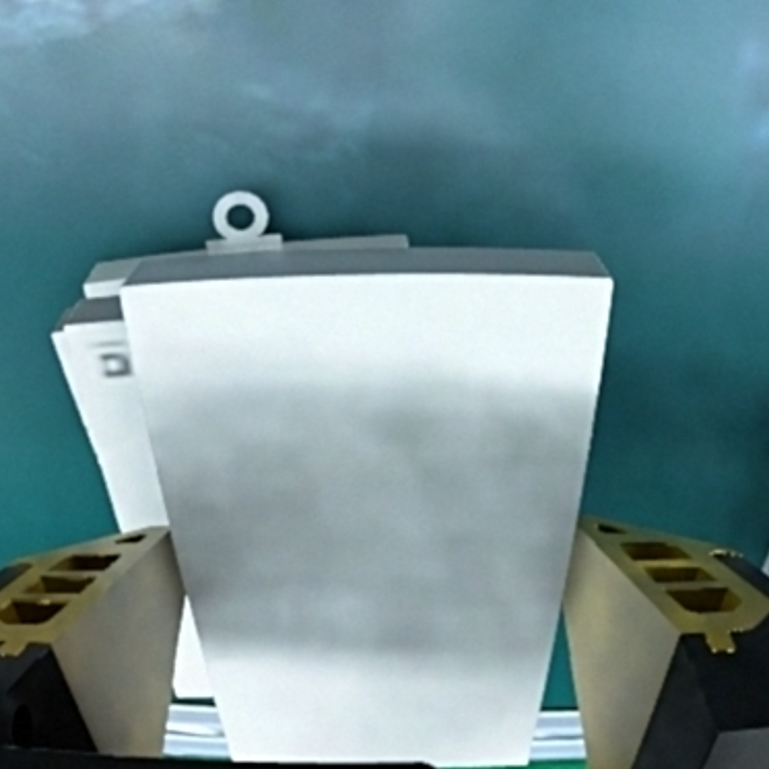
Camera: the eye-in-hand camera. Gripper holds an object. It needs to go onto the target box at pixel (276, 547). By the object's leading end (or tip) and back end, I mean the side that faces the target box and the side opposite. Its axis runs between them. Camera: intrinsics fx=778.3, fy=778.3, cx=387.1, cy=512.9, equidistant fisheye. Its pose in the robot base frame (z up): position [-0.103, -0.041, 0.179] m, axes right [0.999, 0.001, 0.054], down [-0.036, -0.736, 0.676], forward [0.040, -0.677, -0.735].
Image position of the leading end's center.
[374, 547]

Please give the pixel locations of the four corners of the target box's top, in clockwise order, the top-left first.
[60, 324], [444, 303], [423, 691], [176, 698]

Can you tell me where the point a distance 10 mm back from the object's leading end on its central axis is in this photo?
[373, 579]

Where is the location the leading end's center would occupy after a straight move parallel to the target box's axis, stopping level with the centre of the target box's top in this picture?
[370, 482]

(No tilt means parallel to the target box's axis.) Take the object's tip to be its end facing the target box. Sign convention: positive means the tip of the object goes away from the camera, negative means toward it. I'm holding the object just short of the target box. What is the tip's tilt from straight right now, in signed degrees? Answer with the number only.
4

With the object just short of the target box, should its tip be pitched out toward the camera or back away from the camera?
Out toward the camera

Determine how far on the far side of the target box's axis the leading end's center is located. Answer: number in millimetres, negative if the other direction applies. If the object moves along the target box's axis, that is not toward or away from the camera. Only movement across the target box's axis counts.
-21.7

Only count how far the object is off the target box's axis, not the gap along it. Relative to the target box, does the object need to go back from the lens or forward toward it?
Back from the lens, 21.7 mm.

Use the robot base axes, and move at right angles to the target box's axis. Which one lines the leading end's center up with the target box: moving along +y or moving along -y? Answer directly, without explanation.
-y

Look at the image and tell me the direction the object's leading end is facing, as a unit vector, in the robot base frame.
[0.06, -0.07, -1.00]

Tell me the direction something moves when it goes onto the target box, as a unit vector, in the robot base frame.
[0.00, 0.00, -1.00]

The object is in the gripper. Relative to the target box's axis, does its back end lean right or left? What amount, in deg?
Left, 4°

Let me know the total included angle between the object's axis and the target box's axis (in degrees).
5°
